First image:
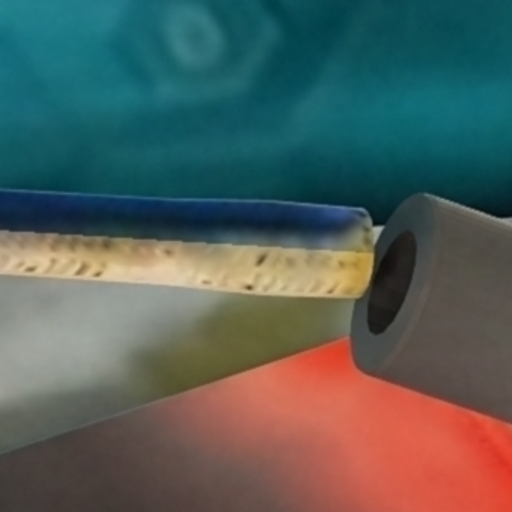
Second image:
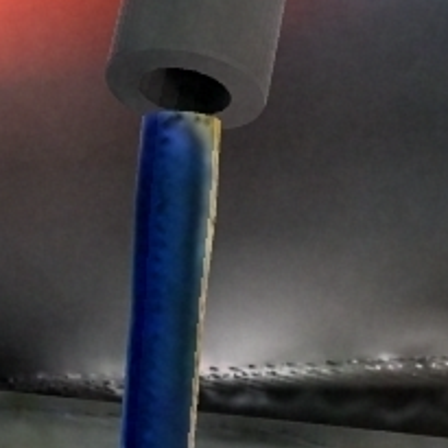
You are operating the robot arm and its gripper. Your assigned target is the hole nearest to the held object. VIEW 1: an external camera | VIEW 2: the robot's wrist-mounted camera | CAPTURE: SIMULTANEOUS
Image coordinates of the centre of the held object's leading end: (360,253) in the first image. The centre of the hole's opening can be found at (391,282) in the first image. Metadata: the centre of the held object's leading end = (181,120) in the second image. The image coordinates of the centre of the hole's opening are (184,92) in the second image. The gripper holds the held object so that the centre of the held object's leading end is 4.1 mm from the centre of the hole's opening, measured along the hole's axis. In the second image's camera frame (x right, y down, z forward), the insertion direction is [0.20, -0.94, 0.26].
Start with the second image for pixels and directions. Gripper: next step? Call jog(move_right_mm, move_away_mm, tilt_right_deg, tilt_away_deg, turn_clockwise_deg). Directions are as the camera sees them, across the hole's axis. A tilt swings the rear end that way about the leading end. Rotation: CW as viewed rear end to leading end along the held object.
jog(-0.3, 2.0, -7, -13, 0)
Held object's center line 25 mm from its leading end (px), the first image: (88,236)
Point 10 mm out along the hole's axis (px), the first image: (291,247)
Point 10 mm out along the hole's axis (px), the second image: (166,180)
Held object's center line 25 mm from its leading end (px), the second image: (162,367)
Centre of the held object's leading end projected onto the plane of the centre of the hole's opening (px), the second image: (188,84)
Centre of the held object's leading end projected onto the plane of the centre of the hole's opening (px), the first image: (401,267)

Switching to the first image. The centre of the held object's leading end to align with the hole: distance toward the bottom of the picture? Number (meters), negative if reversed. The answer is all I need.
0.0015
